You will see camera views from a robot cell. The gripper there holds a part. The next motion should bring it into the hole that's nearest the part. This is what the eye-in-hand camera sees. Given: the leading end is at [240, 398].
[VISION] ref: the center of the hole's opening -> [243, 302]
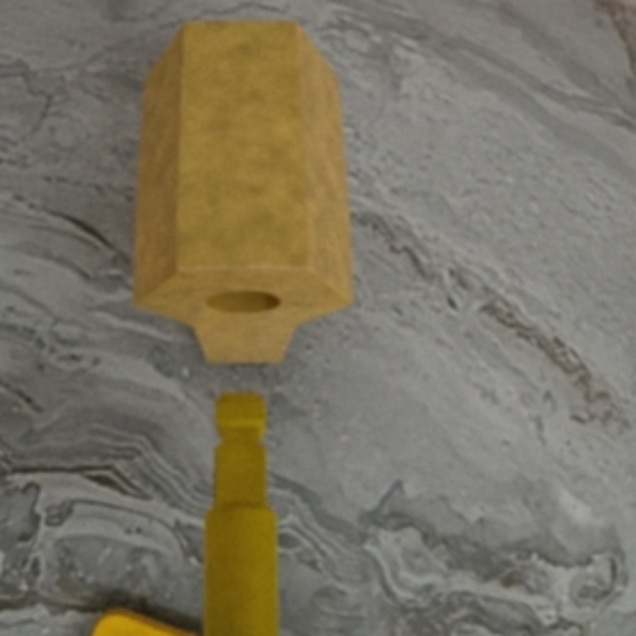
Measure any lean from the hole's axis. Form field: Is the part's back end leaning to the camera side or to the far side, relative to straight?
The back end leans 16° to the camera side.

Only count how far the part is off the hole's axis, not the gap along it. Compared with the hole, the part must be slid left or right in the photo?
Right

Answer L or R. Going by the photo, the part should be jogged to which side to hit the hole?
R

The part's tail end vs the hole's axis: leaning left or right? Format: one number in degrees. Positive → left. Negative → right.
0

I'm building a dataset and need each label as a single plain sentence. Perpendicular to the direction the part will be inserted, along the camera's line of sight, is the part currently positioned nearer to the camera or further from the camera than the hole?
It is positioned nearer to the camera.

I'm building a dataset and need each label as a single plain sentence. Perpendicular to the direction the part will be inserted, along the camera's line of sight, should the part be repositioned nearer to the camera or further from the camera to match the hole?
It should be repositioned further from the camera.

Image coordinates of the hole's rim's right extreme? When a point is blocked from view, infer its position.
[281, 302]

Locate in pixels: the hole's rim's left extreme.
[205, 303]

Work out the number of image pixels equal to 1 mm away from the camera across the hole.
1.5

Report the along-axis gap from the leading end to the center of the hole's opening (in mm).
21.1 mm

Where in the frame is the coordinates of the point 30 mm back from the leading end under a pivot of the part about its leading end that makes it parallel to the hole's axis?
[241, 569]

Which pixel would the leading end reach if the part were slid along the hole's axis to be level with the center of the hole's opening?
[239, 285]

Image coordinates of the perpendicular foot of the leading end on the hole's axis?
[244, 406]
